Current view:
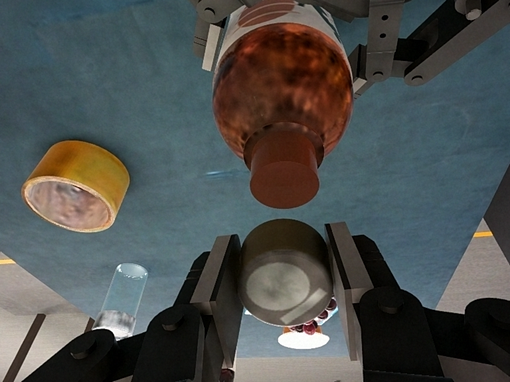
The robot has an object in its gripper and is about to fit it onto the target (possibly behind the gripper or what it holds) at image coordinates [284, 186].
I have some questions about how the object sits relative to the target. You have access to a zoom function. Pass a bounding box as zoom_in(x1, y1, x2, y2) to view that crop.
zoom_in(130, 110, 380, 360)
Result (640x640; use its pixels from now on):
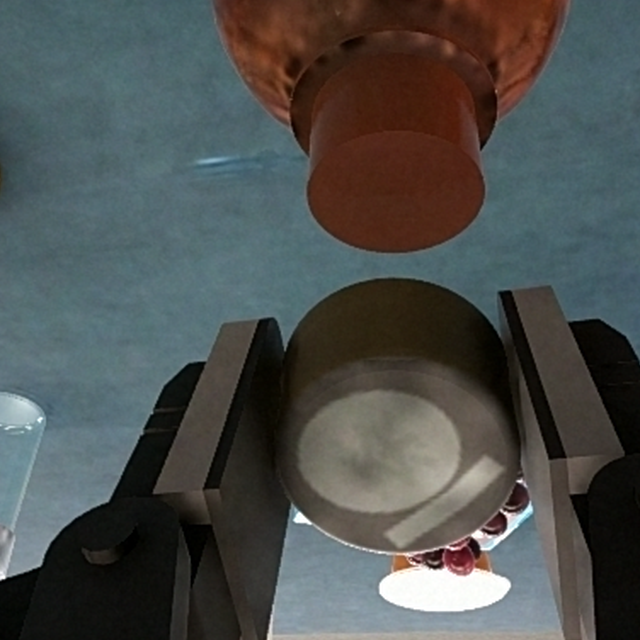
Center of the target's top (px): x=395, y=196
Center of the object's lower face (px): x=394, y=377
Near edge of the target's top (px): x=393, y=129
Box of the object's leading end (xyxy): [282, 276, 508, 468]
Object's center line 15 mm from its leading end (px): x=396, y=447
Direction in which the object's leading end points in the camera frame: [0.07, -0.37, 0.93]
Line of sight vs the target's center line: 46.4°
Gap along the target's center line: 21 mm
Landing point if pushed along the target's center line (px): x=391, y=260
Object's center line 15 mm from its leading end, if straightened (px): x=397, y=482
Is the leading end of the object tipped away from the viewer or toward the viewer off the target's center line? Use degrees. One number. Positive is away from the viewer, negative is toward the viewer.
25.4
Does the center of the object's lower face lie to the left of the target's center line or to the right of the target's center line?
Left
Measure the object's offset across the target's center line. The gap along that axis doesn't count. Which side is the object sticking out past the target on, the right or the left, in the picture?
left
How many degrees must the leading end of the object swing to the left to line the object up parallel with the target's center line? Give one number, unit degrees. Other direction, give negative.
0.1
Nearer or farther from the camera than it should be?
farther
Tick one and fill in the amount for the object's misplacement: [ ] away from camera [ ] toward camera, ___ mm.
Away from camera, 14 mm
